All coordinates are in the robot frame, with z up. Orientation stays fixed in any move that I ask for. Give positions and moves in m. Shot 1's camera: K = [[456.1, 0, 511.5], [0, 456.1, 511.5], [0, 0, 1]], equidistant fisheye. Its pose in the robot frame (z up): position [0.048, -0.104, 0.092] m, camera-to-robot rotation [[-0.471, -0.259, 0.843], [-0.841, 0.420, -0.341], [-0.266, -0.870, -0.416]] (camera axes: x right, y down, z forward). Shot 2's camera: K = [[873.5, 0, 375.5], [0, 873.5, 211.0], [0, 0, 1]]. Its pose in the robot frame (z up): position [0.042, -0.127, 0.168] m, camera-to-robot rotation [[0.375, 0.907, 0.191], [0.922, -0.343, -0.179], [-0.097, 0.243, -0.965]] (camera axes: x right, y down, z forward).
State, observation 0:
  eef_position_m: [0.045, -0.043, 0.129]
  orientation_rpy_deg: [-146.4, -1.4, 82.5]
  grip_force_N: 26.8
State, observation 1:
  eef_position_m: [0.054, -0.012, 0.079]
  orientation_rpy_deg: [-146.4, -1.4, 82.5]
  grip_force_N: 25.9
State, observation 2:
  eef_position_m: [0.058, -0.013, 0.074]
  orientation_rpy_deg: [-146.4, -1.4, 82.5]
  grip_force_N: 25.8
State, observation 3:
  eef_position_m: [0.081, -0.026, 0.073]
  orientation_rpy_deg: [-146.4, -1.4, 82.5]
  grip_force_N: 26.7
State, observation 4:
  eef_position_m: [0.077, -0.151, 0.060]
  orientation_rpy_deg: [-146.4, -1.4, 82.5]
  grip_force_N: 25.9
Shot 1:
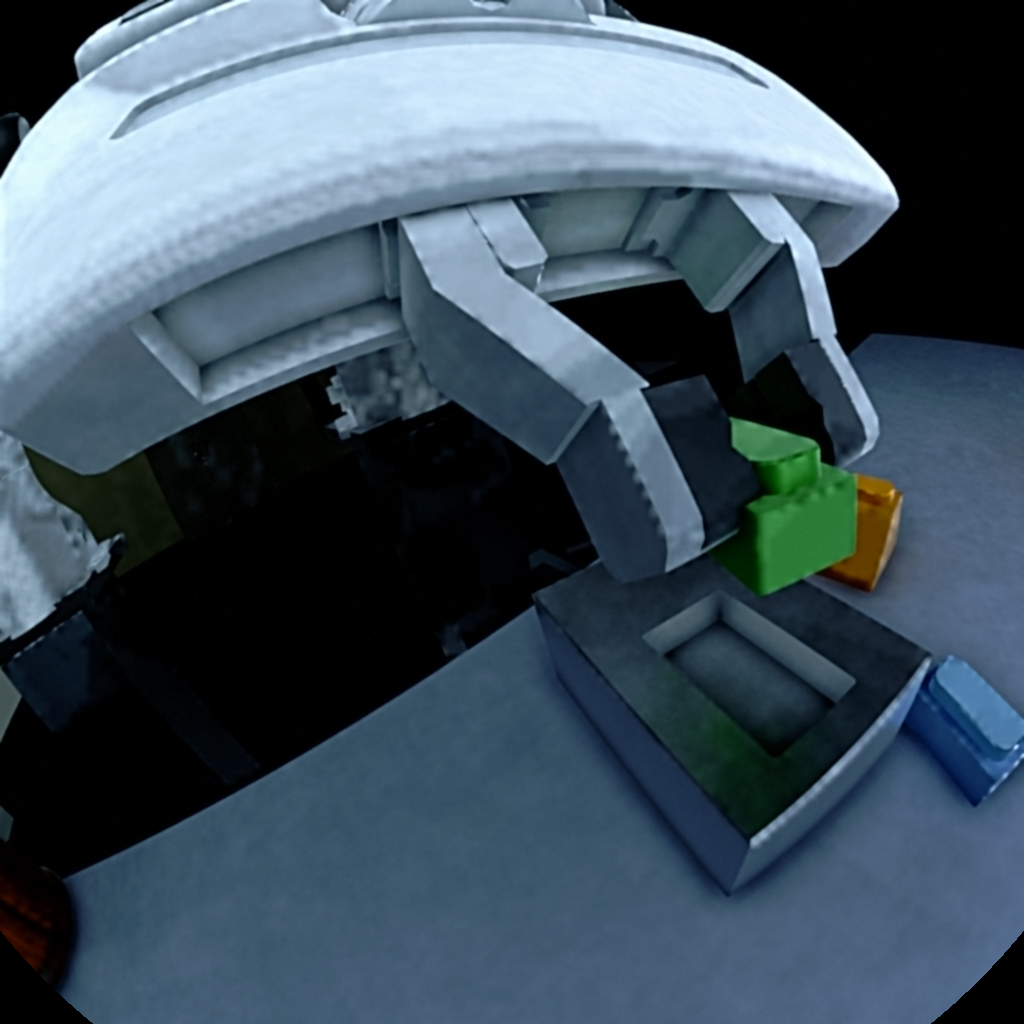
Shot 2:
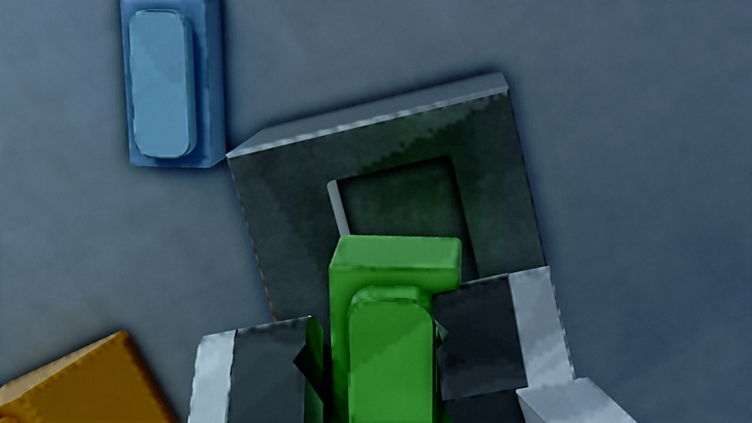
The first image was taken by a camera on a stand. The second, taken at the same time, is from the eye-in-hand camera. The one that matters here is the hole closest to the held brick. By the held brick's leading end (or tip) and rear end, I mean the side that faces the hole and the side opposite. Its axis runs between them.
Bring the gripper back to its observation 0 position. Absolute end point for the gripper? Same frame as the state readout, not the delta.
[0.045, -0.043, 0.129]
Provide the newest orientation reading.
[-146.4, -1.4, 82.5]
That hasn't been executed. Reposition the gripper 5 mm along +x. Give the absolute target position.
[0.082, -0.151, 0.060]
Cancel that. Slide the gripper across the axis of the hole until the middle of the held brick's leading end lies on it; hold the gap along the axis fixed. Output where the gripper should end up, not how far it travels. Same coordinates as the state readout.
[0.075, -0.150, 0.060]
